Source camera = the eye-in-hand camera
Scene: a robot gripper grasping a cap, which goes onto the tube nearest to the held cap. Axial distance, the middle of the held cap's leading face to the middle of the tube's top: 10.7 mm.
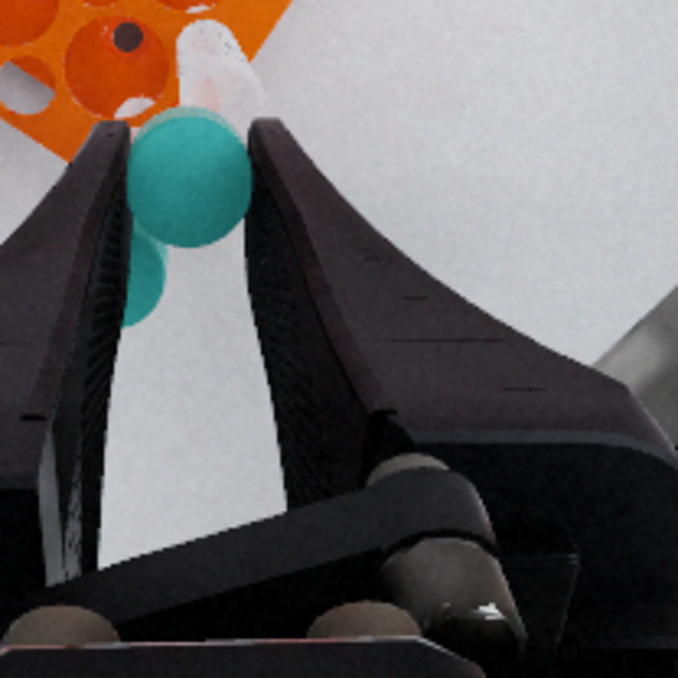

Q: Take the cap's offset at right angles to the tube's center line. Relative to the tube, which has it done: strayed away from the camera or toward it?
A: away

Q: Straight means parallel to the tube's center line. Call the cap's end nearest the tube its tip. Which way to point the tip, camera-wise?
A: Toward the camera.
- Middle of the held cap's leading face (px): (187, 168)
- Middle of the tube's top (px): (225, 112)
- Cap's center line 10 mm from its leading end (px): (188, 181)
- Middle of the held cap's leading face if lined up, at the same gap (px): (230, 130)
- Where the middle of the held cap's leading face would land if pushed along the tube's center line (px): (186, 147)
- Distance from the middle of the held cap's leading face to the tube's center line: 9.7 mm
